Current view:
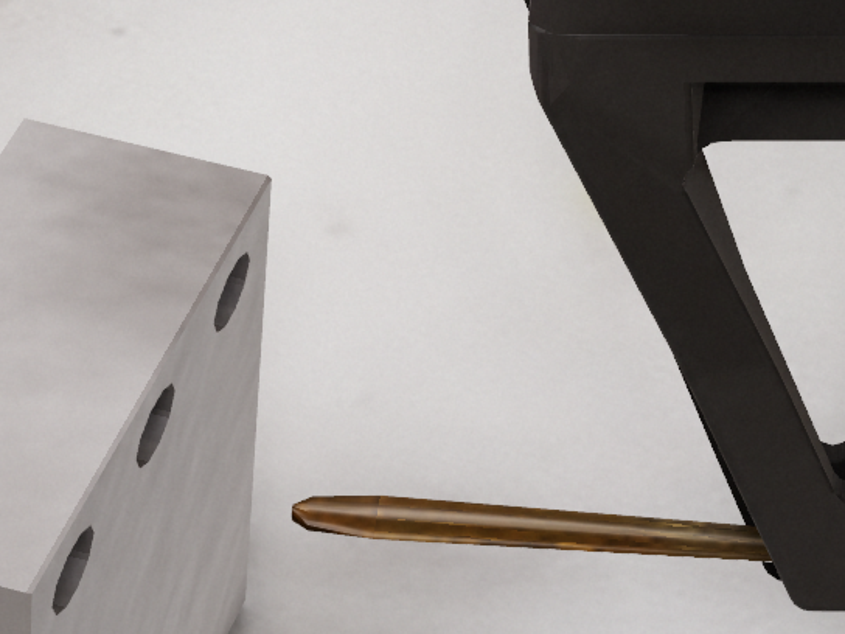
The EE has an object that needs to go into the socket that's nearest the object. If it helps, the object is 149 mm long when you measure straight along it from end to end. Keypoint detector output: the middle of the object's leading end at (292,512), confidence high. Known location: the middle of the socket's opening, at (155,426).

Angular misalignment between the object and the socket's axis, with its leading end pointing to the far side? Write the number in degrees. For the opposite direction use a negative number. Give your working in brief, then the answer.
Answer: If it were straight, the object would be seen about 78° from end-on
It's seen about 84° from end-on
Its tail end leans 84 - 78 = 6° to the far side, so its leading end points to the near side
Answer: -6
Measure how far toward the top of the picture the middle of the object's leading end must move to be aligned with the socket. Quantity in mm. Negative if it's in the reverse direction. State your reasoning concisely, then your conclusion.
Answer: Leading end at (292,512), socket at (155,426)
Gap along the axis ≈ 16.4 mm
Pushed straight in, it lands at (155,478)
Its miss has a component of 50.7 px toward the bottom of the picture
Scale that way ≈ 8.81 px/mm
Offset = 50.7 / 8.81 = 5.8 mm
Answer: +5.8
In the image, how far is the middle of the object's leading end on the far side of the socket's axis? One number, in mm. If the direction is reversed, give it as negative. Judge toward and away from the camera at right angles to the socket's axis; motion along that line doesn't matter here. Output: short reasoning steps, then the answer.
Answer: Leading end at (292,512), socket at (155,426)
Gap along the axis ≈ 16.4 mm
Pushed straight in, it lands at (155,478)
Its miss has a component of 11.9 px to the far side
Scale that way ≈ 2.08 px/mm
Offset = 11.9 / 2.08 = 5.7 mm
Answer: +5.7
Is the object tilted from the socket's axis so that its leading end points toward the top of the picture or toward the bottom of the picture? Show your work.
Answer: Leading end at (292,512)
30 mm back along its center line: (555,529)
If it were straight, that would be at (545,574)
The difference has a component of 46.5 px toward the top of the picture
At about 8.85 px/mm, that's 46.5 / 8.85 = 5.3 mm
Its tail end leans asin(5.3 / 30) = 10° that way, so its leading end points toward the bottom of the picture
Answer: down
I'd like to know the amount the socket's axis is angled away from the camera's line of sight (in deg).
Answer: 76°
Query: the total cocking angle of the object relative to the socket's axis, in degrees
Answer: 12°
